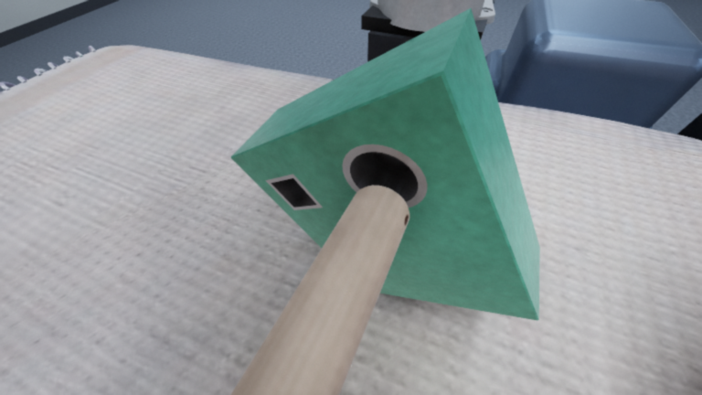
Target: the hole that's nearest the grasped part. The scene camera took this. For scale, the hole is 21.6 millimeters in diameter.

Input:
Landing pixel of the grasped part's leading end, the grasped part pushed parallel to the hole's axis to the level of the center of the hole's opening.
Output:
(391, 186)
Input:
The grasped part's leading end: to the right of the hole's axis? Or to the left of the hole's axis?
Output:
right
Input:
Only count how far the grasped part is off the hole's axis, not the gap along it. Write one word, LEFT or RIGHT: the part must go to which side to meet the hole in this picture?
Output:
LEFT
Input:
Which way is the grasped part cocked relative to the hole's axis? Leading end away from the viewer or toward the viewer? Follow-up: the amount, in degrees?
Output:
5° away
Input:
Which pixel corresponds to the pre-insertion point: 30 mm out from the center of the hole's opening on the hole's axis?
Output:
(341, 265)
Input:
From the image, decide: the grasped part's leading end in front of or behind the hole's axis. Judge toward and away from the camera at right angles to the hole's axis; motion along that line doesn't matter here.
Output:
behind
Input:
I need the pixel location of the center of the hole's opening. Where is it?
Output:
(382, 179)
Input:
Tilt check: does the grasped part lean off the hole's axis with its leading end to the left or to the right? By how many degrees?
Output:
2° right
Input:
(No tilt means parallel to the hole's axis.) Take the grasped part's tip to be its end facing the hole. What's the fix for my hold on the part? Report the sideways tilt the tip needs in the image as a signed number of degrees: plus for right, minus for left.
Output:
-2°
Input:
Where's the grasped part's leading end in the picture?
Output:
(383, 204)
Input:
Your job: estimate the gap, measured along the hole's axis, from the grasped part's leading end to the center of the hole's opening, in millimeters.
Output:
7.3
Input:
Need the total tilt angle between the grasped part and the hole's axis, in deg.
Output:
6
